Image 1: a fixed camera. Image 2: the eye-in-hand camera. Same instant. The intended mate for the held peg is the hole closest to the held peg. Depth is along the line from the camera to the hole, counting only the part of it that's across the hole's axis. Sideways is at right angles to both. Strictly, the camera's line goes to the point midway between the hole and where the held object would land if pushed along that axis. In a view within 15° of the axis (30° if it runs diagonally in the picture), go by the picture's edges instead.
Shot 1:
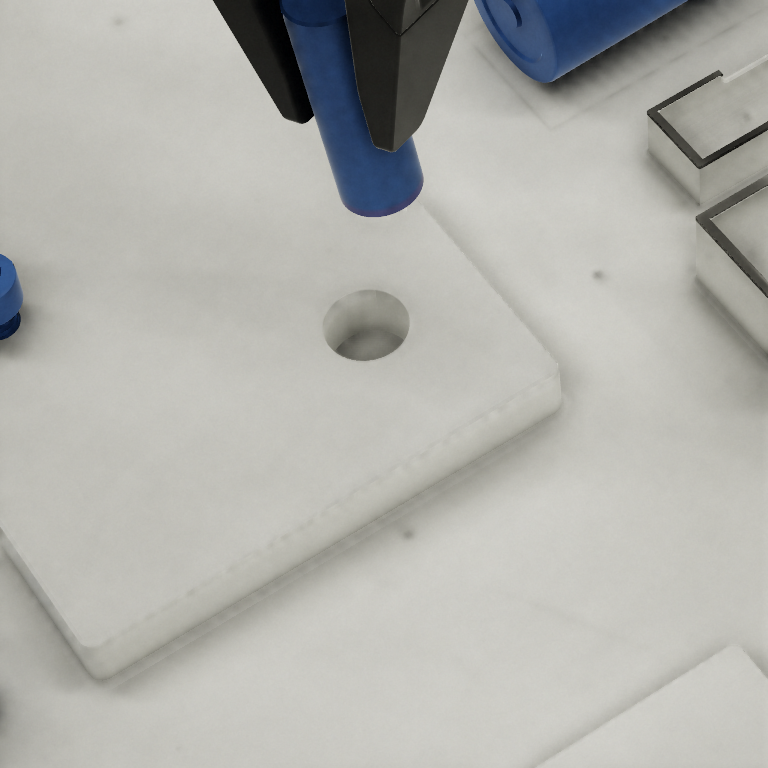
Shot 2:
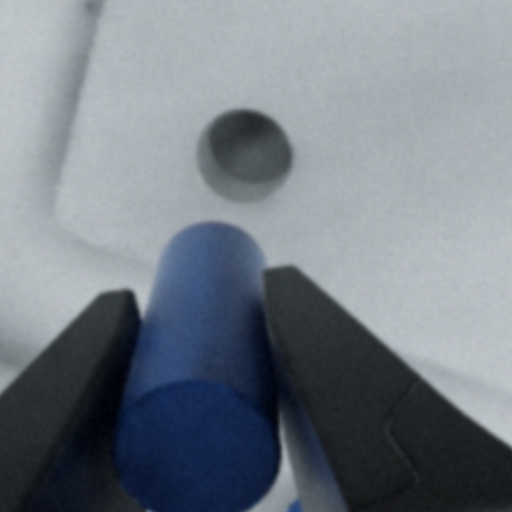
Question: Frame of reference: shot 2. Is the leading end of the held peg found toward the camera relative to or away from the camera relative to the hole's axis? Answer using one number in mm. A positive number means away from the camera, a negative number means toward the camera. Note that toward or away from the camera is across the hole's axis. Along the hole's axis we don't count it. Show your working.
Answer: Shot 2: leading end at (212, 273), hole at (243, 157)
Shot 1: leading end at (382, 187), hole at (365, 324)
Let g be the gap along the axis, d the offset away from shot 2's camera, and s the offset to the right in shot 2
s ≈ 4.3 mm
In shot 2 it looks 16.7 mm out along the axis: 0.26 g + 0.96 d - 0.05 s = 16.7
In shot 1 it looks 24.7 mm out along the axis: 0.59 g + 0.21 d + 0.78 s = 24.7
Solving: g = 33.1 mm, d = 8.7 mm
Answer: 8.7
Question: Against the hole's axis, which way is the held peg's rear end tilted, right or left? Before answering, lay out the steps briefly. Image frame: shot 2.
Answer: Leading end at (212, 273)
50 mm back along its center line: (203, 456)
If it were straight, that would be at (124, 455)
The difference has a component of 69.2 px right
At about 10.54 px/mm, that's 69.2 / 10.54 = 6.6 mm
Its rear end leans asin(6.6 / 50) = 8° that way, so its leading end points left
Answer: right
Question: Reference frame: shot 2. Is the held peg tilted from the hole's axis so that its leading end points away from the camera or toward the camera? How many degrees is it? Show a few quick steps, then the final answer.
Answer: Leading end at (212, 273)
50 mm back along its center line: (203, 456)
If it were straight, that would be at (124, 455)
The difference has a component of 33.1 px toward the camera
At about 8.75 px/mm, that's 33.1 / 8.75 = 3.8 mm
Its rear end leans asin(3.8 / 50) = 4° that way, so its leading end points away from the camera
Answer: away, 4°
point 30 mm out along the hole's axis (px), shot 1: (350, 230)
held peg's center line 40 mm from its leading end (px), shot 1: (334, 33)
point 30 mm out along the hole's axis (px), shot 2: (215, 203)
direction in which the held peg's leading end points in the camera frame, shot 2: [0.08, -0.43, 0.90]
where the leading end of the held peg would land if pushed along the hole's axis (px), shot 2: (243, 209)
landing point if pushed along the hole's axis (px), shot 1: (397, 292)
